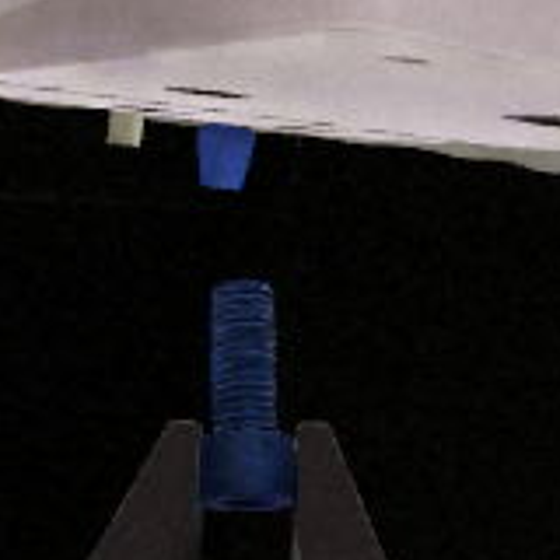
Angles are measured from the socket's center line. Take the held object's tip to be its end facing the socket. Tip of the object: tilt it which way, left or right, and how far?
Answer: 6° to the right
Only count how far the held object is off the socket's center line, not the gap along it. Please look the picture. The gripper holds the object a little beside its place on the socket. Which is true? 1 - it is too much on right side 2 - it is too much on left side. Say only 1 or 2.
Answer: 1
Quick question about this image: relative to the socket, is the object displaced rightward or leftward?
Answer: It's displaced rightward.
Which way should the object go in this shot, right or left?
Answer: It should go left.
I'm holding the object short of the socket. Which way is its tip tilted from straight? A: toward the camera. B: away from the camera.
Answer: B
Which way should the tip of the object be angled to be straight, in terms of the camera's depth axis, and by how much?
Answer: Toward the camera, 29°
